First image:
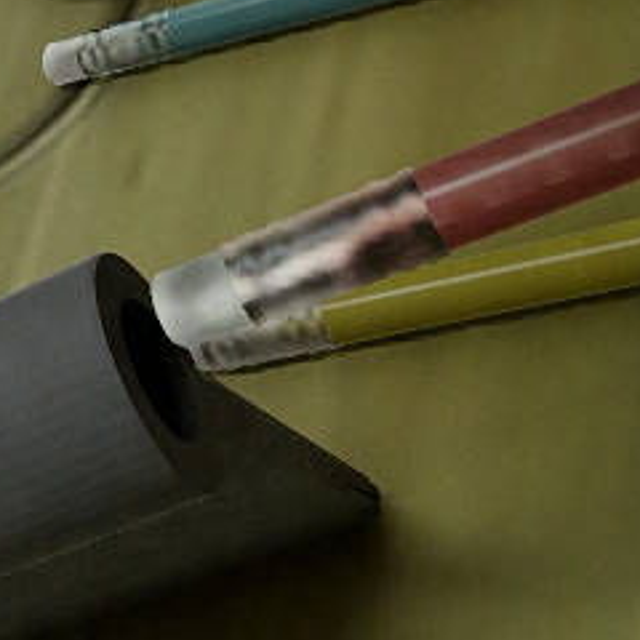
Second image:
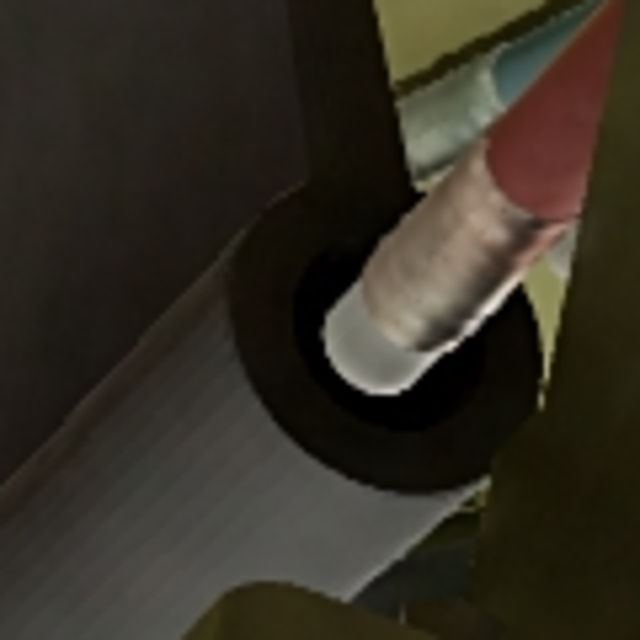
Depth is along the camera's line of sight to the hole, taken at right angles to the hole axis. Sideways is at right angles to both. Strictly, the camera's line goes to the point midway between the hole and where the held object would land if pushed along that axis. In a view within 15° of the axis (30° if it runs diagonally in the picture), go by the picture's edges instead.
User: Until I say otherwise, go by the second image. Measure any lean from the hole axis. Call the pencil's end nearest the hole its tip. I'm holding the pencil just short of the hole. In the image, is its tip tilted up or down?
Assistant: Down
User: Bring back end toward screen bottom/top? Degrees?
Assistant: Toward screen bottom, 2°
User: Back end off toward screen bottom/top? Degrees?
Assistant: Toward screen top, 2°
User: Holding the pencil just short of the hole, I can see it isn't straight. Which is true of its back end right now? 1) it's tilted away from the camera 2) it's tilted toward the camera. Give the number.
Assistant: 1
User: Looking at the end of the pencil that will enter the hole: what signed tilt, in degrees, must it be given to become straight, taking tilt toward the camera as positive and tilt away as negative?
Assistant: -3°
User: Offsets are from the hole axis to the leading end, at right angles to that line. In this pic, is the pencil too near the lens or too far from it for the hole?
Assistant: Too near
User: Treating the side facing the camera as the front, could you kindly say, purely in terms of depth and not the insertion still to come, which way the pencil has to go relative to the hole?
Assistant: Toward the back
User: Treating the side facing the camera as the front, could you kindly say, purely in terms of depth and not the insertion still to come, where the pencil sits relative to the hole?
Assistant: In front of it
